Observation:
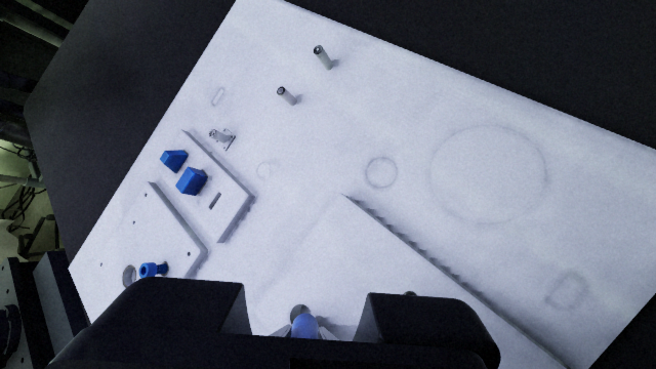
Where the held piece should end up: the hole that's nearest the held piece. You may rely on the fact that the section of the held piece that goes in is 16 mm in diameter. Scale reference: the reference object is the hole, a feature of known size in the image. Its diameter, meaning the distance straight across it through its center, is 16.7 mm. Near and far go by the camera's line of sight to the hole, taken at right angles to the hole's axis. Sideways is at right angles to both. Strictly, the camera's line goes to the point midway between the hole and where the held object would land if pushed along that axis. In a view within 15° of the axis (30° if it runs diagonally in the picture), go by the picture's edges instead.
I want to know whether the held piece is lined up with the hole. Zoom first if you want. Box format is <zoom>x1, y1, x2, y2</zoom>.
<zoom>250, 259, 360, 369</zoom>
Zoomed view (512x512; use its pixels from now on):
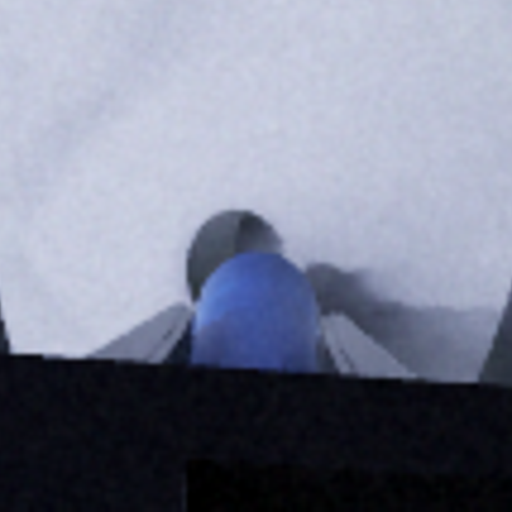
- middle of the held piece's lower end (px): (257,314)
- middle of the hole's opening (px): (238,275)
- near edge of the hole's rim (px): (285,249)
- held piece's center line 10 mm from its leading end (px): (254,342)
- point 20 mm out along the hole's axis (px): (159,314)
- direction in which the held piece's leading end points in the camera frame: [-0.05, 0.16, 0.99]
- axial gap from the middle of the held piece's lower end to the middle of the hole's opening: 7.2 mm
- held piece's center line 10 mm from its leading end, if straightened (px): (219,336)
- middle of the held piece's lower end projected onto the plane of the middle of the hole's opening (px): (282,300)
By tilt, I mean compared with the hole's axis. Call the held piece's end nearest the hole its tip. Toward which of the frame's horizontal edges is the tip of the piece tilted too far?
Toward the top edge
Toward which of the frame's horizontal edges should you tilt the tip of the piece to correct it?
Toward the bottom edge
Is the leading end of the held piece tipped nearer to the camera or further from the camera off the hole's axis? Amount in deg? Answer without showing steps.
further, 23 deg
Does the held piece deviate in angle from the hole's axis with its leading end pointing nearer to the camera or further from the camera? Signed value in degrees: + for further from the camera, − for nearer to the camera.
23
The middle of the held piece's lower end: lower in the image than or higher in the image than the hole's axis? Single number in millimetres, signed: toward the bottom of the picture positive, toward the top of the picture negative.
5.5
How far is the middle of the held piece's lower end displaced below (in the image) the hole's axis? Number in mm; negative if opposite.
5.5
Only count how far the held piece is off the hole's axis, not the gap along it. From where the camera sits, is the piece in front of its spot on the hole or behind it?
in front
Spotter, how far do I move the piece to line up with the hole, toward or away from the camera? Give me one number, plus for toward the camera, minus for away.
-5.1 mm
